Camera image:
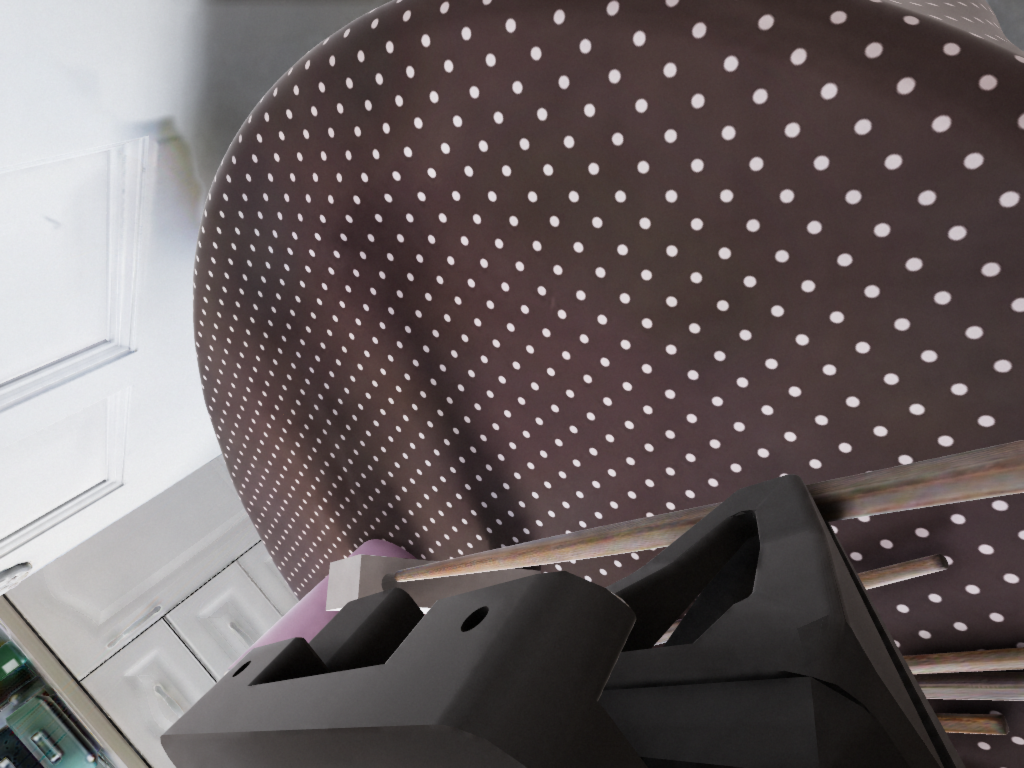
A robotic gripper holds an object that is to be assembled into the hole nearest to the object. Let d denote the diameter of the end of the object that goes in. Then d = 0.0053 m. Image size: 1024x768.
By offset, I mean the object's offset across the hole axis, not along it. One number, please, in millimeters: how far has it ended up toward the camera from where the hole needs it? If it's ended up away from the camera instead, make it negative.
-1.9 mm
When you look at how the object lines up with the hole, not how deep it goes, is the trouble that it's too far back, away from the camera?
Yes
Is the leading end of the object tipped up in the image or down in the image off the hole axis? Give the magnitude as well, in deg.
0.9° up
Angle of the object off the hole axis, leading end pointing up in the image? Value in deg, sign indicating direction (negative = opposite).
0.9
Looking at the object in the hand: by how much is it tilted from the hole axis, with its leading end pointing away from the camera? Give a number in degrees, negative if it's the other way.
4.0
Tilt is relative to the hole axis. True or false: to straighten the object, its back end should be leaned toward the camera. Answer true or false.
false
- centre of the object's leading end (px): (398, 576)
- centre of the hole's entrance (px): (391, 583)
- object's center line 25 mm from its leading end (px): (426, 571)
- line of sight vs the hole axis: 29.2°
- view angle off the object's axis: 26.0°
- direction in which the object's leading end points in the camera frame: [-0.58, 0.31, 0.76]
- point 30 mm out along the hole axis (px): (428, 576)
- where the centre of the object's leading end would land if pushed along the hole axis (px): (394, 577)
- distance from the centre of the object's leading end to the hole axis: 3.1 mm
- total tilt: 4.0°
